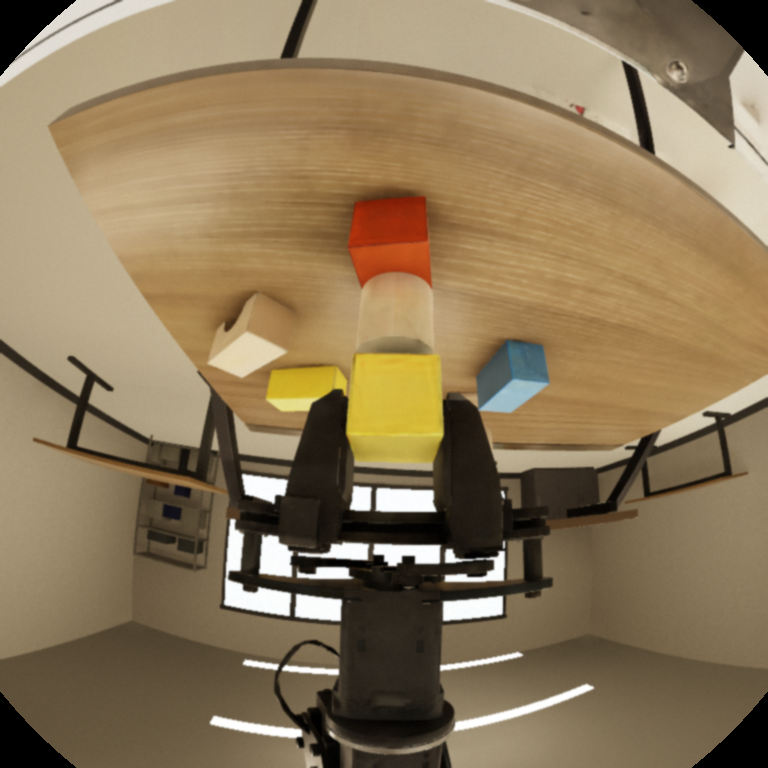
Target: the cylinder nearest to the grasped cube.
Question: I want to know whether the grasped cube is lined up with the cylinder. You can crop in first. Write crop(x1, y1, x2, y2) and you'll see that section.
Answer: crop(270, 280, 490, 500)
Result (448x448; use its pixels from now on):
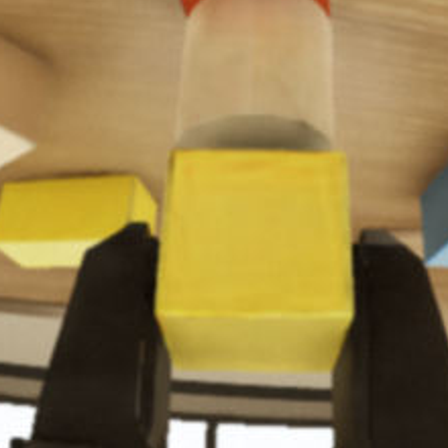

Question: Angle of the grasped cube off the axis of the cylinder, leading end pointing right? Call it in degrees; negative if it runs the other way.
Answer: -1

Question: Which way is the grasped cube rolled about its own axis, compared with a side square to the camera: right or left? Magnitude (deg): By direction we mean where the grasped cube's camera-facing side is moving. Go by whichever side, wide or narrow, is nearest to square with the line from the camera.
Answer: 0 degrees

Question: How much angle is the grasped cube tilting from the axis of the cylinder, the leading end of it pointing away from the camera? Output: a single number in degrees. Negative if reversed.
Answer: +6

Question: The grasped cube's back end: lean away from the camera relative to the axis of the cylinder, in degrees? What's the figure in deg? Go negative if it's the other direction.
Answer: -6
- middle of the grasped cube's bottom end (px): (256, 193)
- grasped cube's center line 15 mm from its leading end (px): (255, 269)
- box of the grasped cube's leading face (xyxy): [167, 146, 347, 232]
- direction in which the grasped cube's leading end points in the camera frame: [0.03, -0.87, 0.49]
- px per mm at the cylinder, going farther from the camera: 2.6
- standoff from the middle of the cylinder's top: 8 mm
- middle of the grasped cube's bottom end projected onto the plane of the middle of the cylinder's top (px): (258, 157)
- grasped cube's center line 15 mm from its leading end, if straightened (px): (254, 272)
